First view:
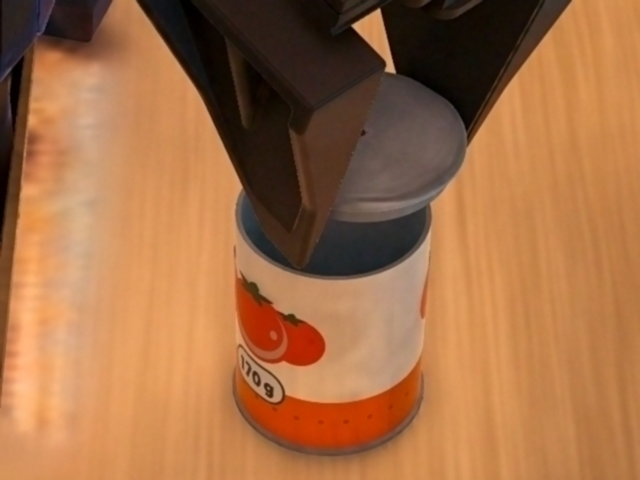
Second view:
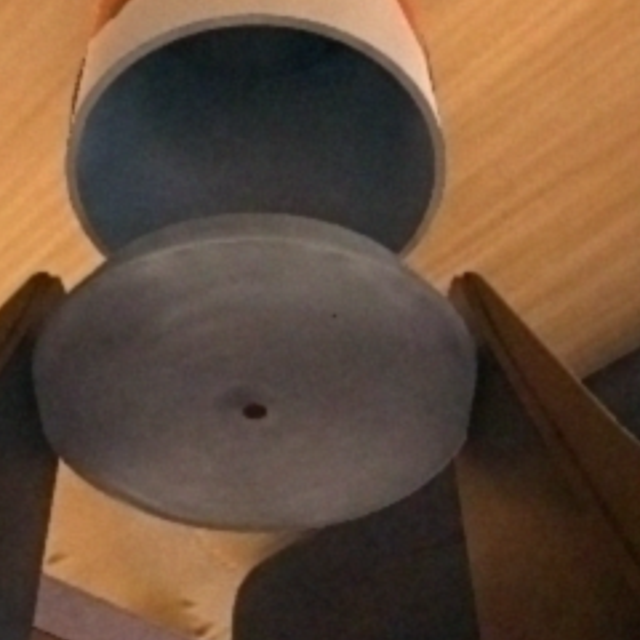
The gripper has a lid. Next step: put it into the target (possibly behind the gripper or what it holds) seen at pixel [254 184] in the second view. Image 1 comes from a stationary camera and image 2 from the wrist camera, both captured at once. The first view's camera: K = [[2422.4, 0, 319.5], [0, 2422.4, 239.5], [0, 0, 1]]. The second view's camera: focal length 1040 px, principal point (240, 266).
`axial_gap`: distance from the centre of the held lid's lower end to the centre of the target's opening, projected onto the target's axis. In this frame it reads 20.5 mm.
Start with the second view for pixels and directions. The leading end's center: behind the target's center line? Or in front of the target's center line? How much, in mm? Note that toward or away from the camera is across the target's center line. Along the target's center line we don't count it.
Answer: Behind, 7.5 mm
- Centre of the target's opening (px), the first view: (333, 212)
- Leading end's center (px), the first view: (359, 159)
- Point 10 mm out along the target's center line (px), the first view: (334, 179)
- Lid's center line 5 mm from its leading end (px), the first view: (360, 142)
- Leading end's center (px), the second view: (254, 358)
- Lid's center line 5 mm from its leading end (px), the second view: (254, 393)
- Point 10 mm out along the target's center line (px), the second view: (255, 240)
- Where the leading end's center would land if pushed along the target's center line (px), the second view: (254, 232)
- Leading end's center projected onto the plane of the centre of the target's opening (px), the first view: (356, 229)

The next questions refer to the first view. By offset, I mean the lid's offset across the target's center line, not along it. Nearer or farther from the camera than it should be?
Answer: nearer

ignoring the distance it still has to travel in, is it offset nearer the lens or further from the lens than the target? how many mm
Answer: nearer the lens, 5.3 mm
